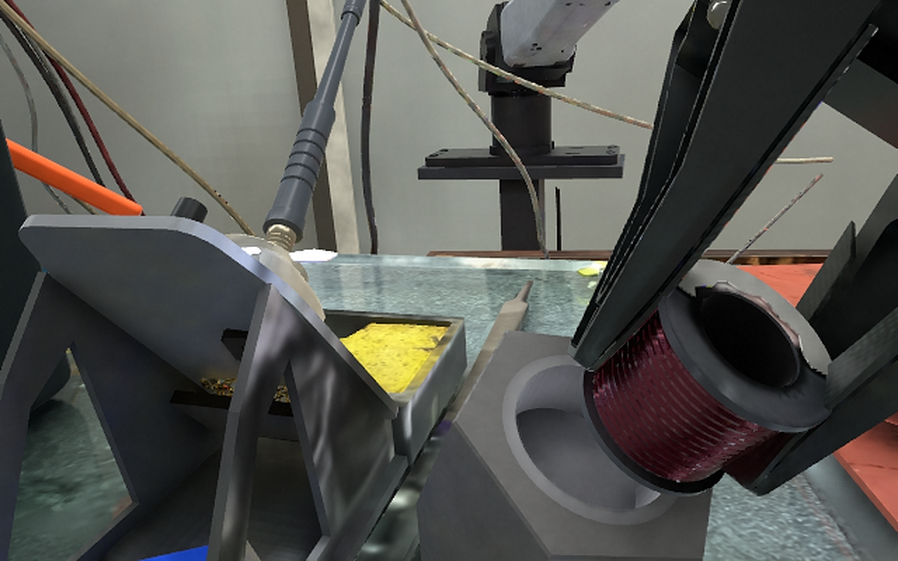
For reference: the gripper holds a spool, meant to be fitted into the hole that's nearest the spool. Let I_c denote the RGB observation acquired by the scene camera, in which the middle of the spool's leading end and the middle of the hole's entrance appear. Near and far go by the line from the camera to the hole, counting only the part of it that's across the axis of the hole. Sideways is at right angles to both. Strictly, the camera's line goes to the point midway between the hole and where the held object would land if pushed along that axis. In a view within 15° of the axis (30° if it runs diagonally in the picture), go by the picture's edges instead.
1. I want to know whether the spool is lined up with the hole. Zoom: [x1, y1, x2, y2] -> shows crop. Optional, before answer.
[540, 211, 890, 561]
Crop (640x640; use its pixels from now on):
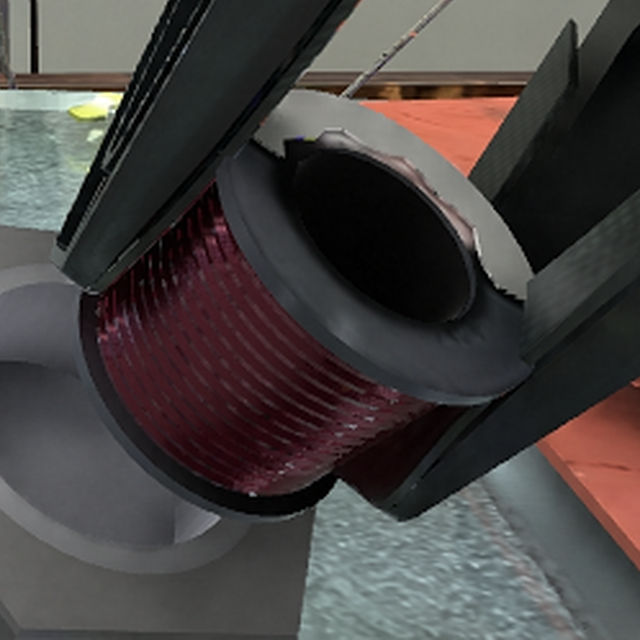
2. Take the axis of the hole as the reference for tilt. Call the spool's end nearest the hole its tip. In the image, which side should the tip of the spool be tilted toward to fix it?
Right
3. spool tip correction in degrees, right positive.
8
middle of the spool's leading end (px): (206, 373)
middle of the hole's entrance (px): (98, 402)
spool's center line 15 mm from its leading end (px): (301, 296)
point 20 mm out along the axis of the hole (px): (184, 287)
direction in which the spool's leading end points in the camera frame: [-0.35, 0.61, 0.71]
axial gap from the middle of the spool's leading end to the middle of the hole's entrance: 9.4 mm
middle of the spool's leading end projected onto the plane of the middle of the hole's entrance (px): (165, 422)
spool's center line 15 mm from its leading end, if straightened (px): (281, 281)
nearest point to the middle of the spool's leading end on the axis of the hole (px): (136, 351)
